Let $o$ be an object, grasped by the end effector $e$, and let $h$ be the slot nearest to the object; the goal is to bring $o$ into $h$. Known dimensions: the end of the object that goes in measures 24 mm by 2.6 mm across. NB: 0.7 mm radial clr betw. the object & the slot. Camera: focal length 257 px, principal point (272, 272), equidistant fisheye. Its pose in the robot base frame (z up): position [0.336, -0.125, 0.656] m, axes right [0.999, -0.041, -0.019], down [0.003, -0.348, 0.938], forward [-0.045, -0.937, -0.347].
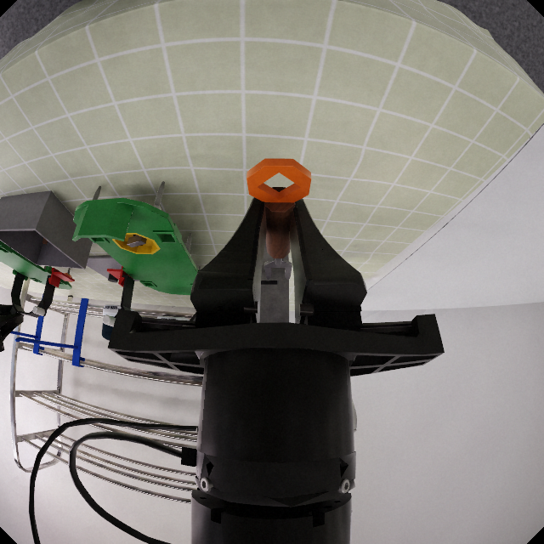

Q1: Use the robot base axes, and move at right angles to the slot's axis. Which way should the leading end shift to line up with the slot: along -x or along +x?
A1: -x

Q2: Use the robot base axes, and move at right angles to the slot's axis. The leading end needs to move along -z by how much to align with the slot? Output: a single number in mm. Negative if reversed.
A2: -4

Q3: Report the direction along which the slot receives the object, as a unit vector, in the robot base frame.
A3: [0.00, -1.00, 0.00]

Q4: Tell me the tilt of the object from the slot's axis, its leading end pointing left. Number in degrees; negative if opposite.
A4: 1

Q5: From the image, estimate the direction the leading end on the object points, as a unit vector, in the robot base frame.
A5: [-0.02, -1.00, -0.01]

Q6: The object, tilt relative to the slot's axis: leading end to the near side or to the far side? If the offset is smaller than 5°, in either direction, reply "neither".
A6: neither

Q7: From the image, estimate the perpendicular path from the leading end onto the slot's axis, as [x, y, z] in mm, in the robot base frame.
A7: [-13.6, 0.0, 3.6]

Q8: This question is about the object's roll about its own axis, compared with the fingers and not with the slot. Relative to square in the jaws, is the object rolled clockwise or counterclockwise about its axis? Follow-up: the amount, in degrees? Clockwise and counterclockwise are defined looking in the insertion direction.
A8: 0°
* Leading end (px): (278, 278)
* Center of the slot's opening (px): (264, 282)
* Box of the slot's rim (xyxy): [252, 280, 277, 284]
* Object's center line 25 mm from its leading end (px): (278, 270)
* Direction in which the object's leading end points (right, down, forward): [0.02, 0.33, 0.94]
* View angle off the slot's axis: 18°
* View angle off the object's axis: 18°

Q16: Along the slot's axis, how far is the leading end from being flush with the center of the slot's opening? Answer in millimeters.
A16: Can't tell exactly at this size: roughly 0 to 15 mm. A closer look would help.
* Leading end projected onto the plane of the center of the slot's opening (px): (278, 279)
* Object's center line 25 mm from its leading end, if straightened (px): (277, 270)
